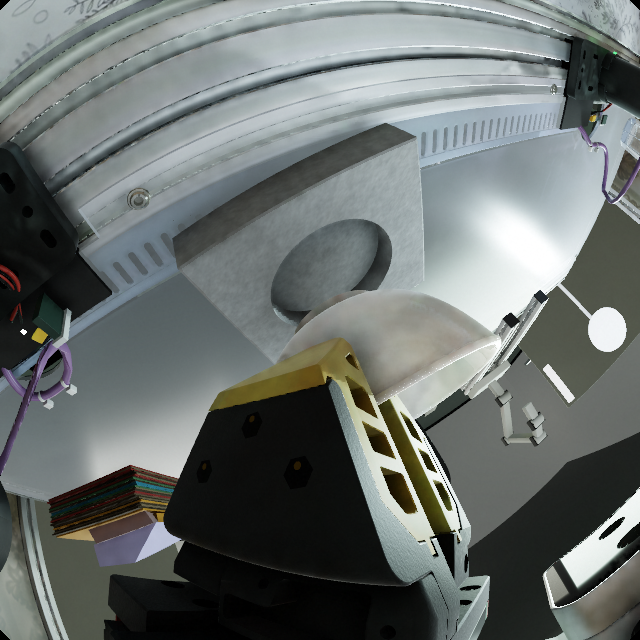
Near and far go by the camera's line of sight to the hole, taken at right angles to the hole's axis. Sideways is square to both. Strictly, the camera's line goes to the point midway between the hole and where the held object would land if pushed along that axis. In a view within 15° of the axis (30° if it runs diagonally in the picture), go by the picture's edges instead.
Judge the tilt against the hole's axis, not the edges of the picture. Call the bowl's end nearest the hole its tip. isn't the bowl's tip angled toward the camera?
yes
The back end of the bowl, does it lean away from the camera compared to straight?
Yes
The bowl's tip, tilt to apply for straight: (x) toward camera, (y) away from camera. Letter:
y
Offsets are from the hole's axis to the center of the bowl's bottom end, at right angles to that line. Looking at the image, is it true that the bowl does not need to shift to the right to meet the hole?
No
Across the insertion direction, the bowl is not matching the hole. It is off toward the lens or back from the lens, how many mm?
Toward the lens, 14.1 mm.
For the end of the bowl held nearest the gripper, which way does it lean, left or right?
left
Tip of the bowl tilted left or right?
Right
